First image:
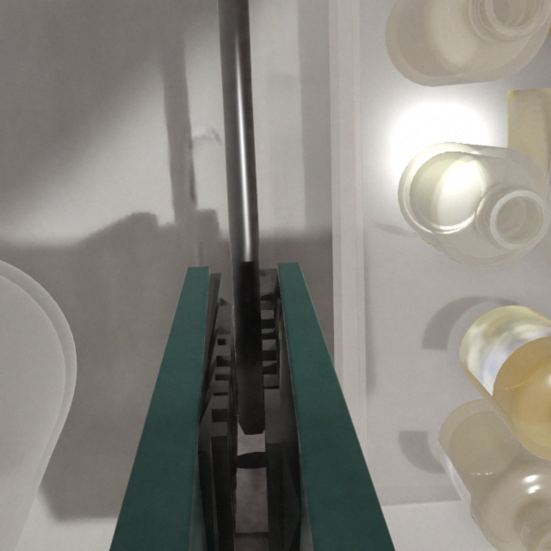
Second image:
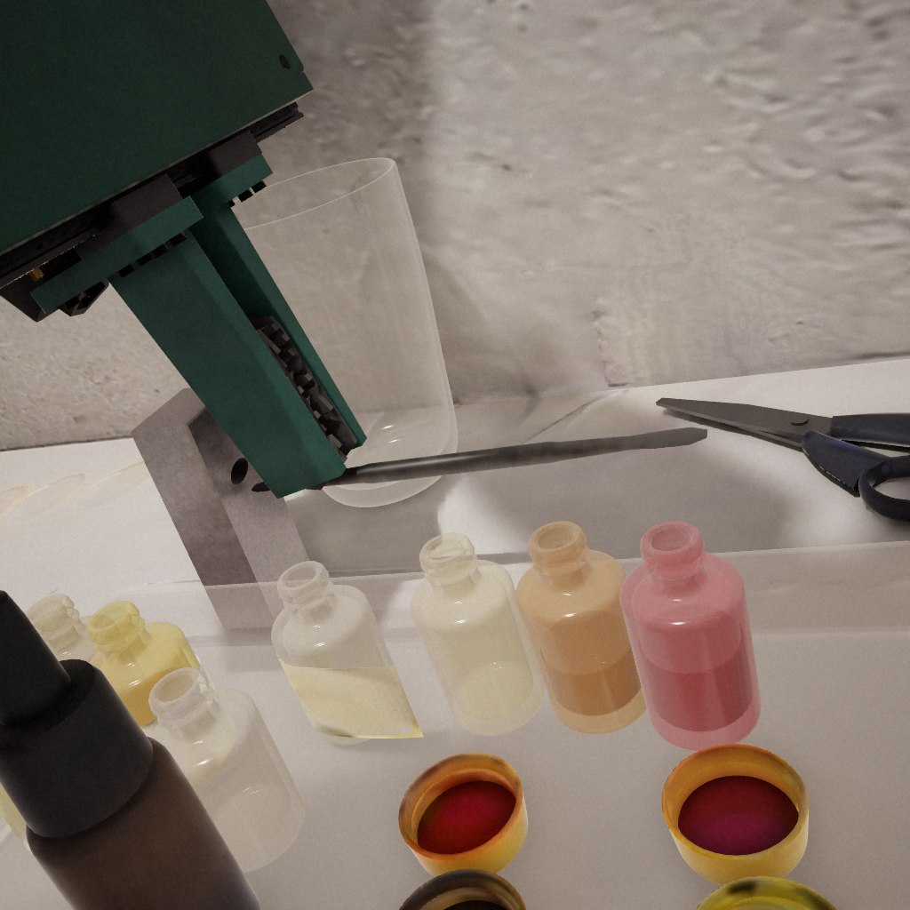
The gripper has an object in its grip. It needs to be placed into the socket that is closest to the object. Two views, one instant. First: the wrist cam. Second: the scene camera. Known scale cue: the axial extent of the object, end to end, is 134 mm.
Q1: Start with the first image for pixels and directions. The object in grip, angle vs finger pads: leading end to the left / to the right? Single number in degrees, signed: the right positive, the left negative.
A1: 0.1

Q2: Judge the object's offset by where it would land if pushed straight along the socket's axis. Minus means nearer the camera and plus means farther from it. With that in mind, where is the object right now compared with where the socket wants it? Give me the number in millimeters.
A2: +6.3 mm

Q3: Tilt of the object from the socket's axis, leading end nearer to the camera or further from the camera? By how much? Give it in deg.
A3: Further, 1.1°

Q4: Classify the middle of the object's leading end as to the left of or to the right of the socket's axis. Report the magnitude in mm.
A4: Left, 0.2 mm
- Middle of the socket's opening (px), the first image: (255,460)
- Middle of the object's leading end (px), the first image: (253,433)
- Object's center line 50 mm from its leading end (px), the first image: (242,188)
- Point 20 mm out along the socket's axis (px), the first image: (251,364)
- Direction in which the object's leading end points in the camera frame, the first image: [0.03, 0.96, 0.27]
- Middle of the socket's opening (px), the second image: (239,471)
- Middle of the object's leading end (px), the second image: (254,487)
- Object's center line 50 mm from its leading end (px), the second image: (401,470)
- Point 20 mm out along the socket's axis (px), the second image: (296,464)
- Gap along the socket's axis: 2.4 mm
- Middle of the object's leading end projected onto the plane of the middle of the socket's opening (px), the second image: (247,488)
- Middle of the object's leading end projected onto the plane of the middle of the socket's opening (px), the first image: (254,444)
